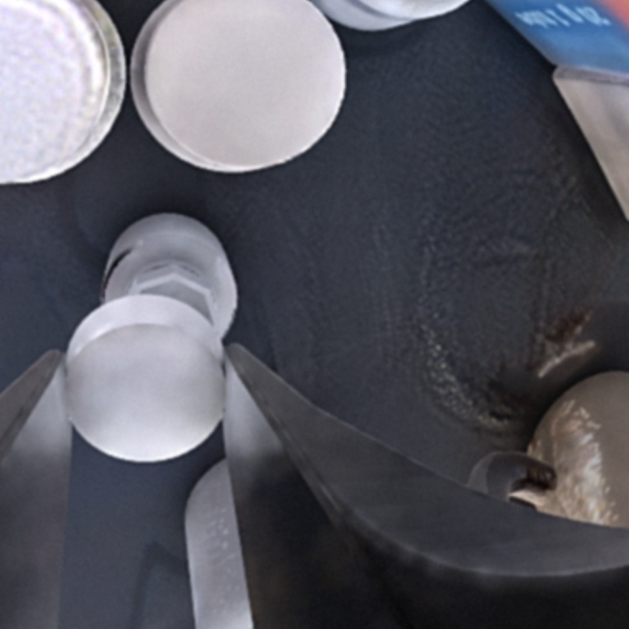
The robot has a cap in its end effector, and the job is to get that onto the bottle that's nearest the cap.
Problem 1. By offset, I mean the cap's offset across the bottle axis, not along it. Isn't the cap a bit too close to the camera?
Yes
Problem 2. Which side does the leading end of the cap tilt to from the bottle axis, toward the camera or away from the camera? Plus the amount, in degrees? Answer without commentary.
8° toward
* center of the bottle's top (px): [170, 321]
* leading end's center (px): [145, 362]
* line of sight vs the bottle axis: 20°
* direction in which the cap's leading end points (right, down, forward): [-0.03, -0.51, 0.86]
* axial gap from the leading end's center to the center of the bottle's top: 34.4 mm
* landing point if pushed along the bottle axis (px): [145, 300]
